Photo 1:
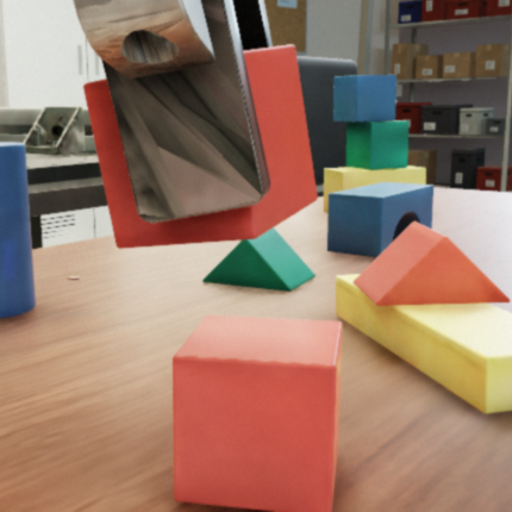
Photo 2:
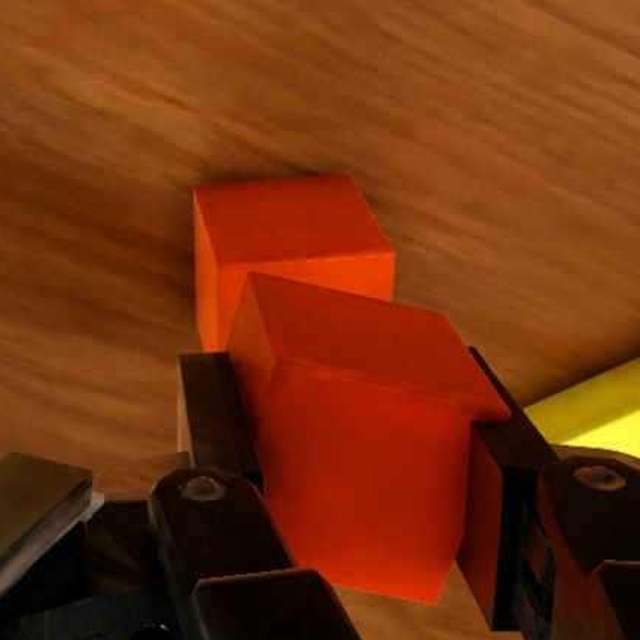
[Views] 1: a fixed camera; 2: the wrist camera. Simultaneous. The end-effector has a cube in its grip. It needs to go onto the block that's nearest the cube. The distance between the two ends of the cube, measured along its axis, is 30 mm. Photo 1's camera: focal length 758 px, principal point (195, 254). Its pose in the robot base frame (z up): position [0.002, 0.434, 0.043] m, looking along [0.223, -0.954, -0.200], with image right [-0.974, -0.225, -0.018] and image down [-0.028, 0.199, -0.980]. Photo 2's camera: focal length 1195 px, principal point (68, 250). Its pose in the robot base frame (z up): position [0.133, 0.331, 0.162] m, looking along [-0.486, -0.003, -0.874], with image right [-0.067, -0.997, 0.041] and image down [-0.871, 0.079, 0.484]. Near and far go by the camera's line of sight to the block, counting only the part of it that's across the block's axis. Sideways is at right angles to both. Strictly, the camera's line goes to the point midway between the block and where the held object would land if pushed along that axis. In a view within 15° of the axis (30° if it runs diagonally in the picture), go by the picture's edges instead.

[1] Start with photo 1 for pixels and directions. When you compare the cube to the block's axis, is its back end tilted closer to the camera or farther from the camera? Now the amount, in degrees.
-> closer, 2°
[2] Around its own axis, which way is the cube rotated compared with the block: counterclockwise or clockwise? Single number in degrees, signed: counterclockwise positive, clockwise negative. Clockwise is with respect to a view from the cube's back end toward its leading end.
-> -17
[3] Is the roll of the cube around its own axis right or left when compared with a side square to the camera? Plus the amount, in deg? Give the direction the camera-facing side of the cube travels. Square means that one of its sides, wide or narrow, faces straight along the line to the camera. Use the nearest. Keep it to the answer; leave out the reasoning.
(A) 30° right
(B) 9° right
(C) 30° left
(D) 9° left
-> C
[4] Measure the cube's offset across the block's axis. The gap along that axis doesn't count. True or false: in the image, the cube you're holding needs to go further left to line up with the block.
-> False
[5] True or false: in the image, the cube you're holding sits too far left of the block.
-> True
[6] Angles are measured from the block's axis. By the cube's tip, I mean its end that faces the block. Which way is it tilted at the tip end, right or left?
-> right
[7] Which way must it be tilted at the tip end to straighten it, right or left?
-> left
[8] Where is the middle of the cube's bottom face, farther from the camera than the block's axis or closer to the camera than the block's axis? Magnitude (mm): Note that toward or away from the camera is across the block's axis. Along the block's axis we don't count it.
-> closer, 1.8 mm
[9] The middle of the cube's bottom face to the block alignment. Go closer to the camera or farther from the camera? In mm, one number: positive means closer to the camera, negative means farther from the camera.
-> -1.8
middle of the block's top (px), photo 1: (263, 336)
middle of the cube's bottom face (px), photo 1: (220, 224)
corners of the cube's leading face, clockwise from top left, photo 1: (115, 249), (193, 212), (319, 200), (256, 240)
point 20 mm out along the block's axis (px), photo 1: (263, 236)
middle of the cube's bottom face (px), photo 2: (318, 379)
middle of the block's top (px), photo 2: (304, 335)
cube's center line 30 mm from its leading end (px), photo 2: (359, 487)
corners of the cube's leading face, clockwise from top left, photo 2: (248, 268), (446, 312), (384, 483), (196, 443)
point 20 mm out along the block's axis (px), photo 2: (332, 408)
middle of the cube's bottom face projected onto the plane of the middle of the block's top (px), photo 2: (287, 298)
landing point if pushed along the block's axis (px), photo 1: (222, 339)
